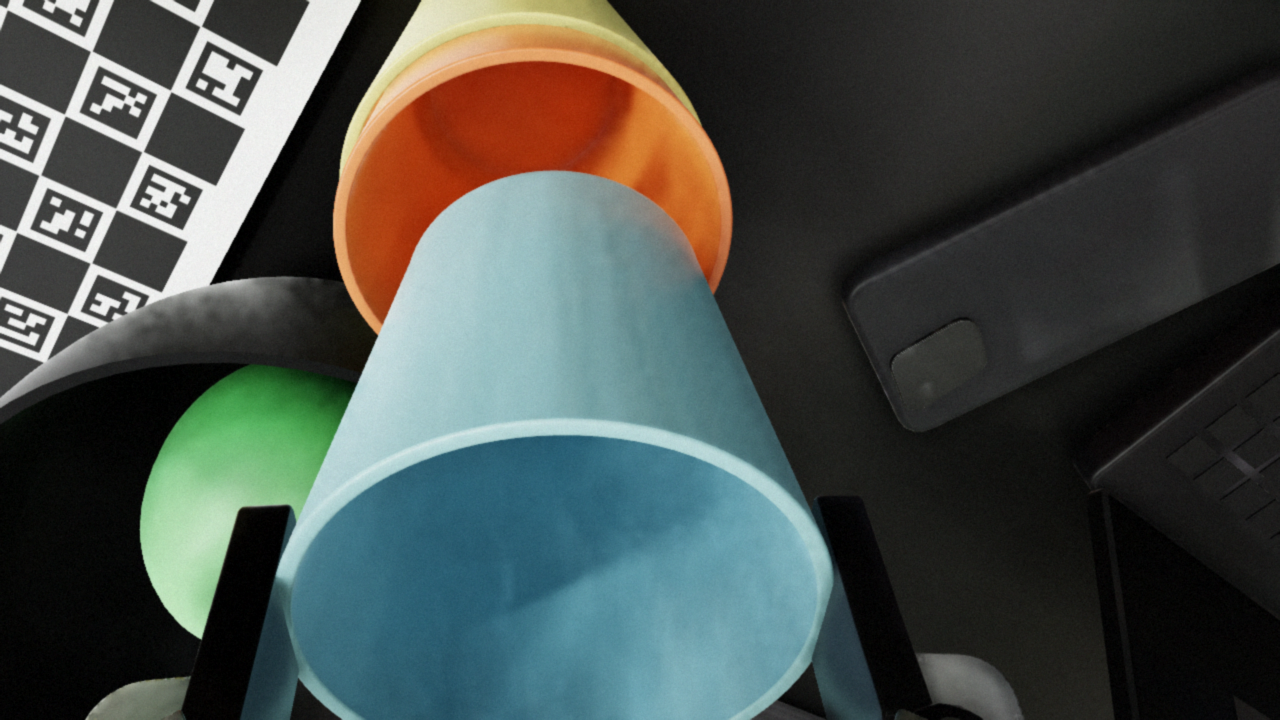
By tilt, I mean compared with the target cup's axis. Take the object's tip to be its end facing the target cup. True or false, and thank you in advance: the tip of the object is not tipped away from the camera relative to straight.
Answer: True
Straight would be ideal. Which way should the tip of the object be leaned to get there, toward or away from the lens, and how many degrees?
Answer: Away from the lens, 2°
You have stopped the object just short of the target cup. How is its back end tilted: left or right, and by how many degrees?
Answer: Left, 4°
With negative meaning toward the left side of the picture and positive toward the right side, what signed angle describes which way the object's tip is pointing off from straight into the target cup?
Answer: +4°
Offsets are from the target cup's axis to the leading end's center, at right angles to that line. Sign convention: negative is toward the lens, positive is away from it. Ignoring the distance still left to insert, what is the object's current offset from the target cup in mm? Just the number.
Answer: 9.8
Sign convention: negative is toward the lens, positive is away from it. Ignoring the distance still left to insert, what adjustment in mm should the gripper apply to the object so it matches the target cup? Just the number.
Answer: -9.8
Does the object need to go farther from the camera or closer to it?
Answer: Closer to the camera, by 9.8 mm.
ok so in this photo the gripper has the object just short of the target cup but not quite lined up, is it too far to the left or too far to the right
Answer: too far to the right
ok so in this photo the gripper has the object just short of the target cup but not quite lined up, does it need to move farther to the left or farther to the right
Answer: farther to the left
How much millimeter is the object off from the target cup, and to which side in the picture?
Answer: 2.3 mm to the right
